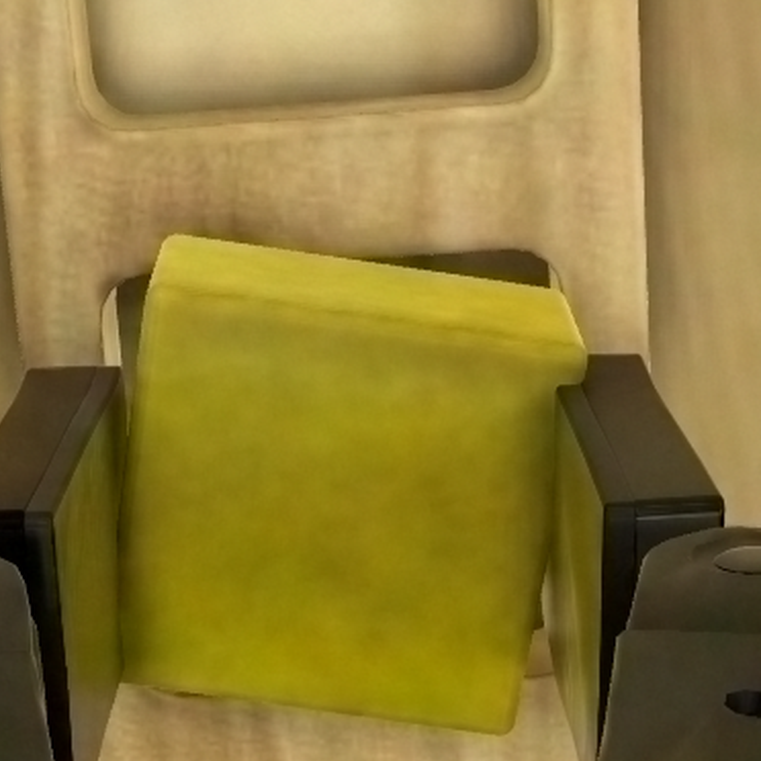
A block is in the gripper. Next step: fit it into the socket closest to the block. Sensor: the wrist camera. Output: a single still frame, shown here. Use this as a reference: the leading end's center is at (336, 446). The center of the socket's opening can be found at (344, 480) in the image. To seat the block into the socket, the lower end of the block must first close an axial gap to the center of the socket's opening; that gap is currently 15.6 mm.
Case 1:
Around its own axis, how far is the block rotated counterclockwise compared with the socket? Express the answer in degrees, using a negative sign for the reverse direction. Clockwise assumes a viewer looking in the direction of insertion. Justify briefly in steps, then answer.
Across its leading end, its midline runs from (140, 418) to (531, 474)
Matched to the socket, that would run from (140, 458) to (534, 434)
So it's rolled about 12° clockwise
Answer: -12
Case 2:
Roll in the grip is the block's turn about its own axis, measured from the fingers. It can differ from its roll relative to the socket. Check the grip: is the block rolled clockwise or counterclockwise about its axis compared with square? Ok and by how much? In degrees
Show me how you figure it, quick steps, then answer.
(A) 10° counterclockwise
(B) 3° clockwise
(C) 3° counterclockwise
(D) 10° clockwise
Across its leading end, its midline runs from (140, 418) to (531, 474)
Square in the fingers, that would run from (139, 450) to (534, 441)
So it's rolled about 10° clockwise
Answer: D
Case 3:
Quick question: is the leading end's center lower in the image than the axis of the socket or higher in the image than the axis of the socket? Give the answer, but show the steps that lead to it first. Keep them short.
Leading end at (336, 446), socket at (344, 480)
Gap along the axis ≈ 15.6 mm
Pushed straight in, it lands at (337, 399)
Its miss has a component of 80.2 px up in the image
Scale that way ≈ 11.19 px/mm
Offset = 80.2 / 11.19 = 7.2 mm
Answer: Higher
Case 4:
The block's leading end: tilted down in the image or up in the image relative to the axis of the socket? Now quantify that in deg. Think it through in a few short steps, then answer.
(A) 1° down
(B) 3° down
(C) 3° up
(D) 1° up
Leading end at (336, 446)
10 mm back along its center line: (336, 488)
If it were straight, that would be at (335, 480)
The difference has a component of 8.1 px down in the image
At about 12.87 px/mm, that's 8.1 / 12.87 = 0.6 mm
Its back end leans asin(0.6 / 10) = 3° that way, so its leading end points up in the image
Answer: C
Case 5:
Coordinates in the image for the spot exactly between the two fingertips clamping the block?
(336, 476)
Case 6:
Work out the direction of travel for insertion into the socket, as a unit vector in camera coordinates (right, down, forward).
[0.04, -0.29, 0.96]
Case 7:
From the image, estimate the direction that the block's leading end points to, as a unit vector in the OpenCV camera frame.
[0.03, -0.35, 0.94]
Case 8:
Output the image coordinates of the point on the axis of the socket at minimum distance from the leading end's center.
(343, 532)
